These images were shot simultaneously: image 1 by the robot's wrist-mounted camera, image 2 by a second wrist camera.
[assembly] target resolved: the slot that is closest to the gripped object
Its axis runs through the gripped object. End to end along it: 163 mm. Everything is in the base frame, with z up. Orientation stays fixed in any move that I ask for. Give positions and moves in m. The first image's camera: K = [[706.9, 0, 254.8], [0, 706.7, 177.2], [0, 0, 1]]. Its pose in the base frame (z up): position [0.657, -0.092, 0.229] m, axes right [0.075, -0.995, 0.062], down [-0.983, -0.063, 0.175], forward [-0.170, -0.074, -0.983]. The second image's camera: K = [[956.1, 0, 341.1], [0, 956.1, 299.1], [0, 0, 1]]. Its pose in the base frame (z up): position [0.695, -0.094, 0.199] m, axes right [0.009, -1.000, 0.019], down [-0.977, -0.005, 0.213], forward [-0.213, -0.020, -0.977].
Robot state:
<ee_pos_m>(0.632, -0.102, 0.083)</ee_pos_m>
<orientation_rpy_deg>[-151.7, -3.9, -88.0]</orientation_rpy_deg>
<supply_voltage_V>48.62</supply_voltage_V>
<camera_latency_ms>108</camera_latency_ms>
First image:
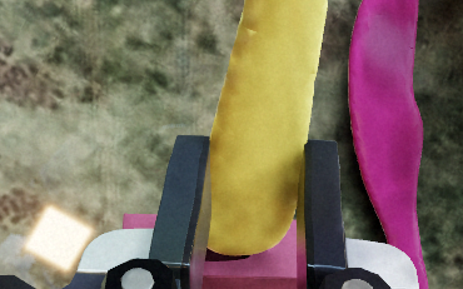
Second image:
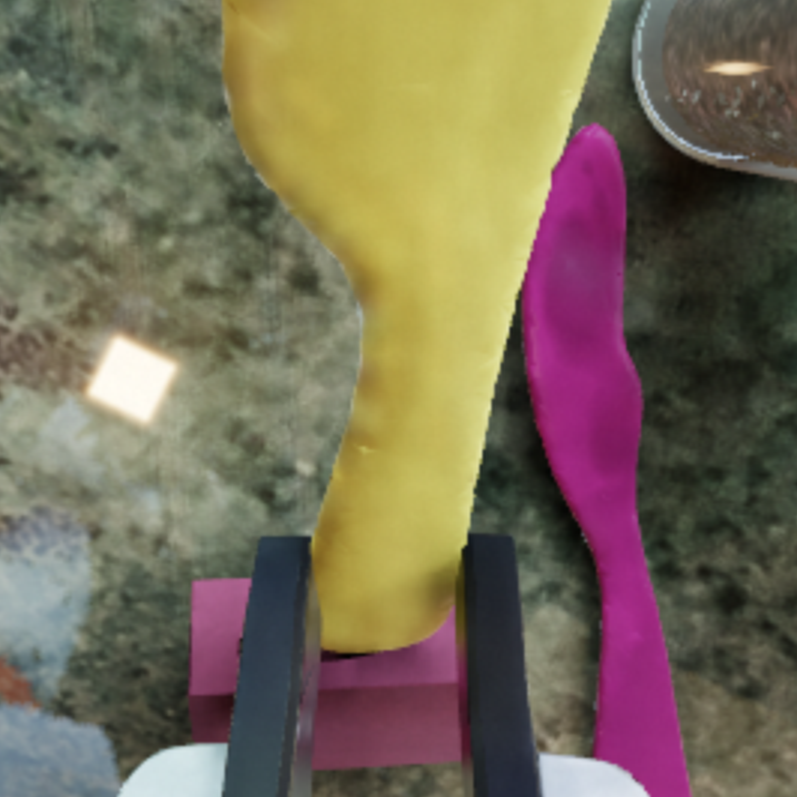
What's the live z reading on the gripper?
0.083 m

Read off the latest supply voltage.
48.62 V
